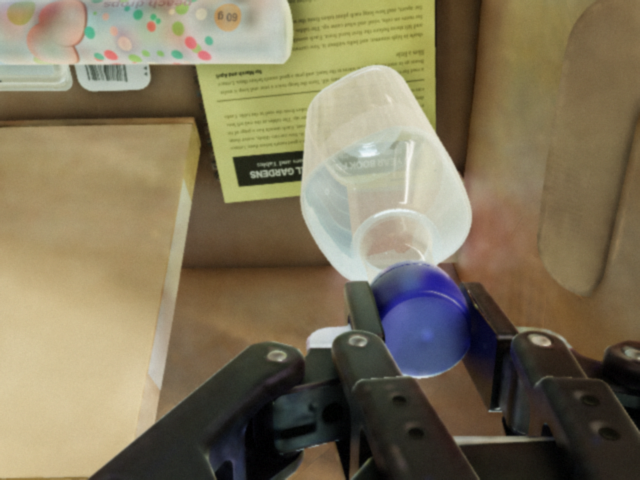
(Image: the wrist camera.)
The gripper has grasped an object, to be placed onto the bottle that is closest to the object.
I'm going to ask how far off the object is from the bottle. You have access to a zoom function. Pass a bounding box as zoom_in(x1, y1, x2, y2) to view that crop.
zoom_in(340, 230, 500, 390)
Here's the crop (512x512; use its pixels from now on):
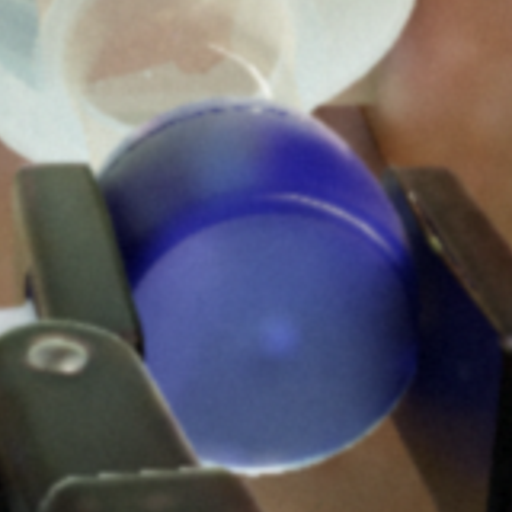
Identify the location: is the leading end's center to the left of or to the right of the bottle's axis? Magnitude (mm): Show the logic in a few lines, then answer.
Leading end at (223, 225), bottle at (200, 153)
Gap along the axis ≈ 13.4 mm
Pushed straight on, it lands at (205, 151)
Its miss has a component of 4.8 px to the right
Scale that way ≈ 9.65 px/mm
Offset = 4.8 / 9.65 = 0.5 mm
=> Right, 0.5 mm
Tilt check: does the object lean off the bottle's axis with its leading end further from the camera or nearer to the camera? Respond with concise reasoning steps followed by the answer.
Leading end at (223, 225)
20 mm back along its center line: (260, 333)
If it were straight, that would be at (255, 356)
The difference has a component of 20.3 px nearer to the camera
At about 8.94 px/mm, that's 20.3 / 8.94 = 2.3 mm
Its back end leans asin(2.3 / 20) = 7° that way, so its leading end points further from the camera
=> Further
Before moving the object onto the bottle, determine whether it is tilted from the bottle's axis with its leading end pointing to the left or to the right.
Left
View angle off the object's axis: 30°
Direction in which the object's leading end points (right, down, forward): [-0.01, -0.37, 0.93]
